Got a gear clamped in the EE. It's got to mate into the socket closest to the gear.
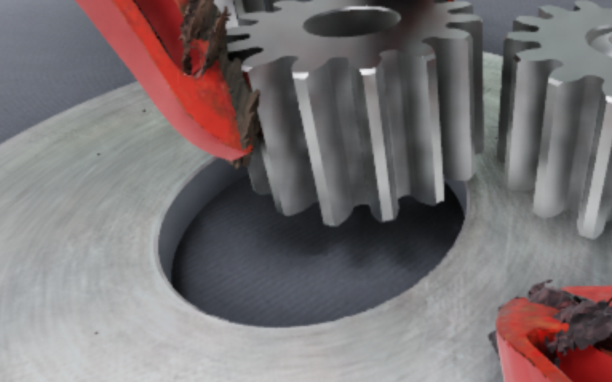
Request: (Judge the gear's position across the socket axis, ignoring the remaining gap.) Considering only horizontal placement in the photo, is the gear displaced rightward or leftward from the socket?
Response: It's displaced rightward.
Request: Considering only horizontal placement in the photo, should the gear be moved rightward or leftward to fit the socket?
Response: It should be moved leftward.
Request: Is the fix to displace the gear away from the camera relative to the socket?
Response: No
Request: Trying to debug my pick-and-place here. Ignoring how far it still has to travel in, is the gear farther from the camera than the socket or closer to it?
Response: Farther
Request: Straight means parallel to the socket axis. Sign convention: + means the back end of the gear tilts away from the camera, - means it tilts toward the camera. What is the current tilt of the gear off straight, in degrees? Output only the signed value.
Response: +3.2
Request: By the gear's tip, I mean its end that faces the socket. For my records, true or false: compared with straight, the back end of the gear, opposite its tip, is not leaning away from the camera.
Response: False
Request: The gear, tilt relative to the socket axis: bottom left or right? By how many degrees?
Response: right, 1.9°
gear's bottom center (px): [370, 150]
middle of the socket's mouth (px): [321, 196]
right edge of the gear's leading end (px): [478, 132]
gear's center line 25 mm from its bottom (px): [352, 22]
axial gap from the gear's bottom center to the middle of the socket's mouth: 2.8 mm
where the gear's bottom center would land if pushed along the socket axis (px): [371, 163]
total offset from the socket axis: 12.1 mm
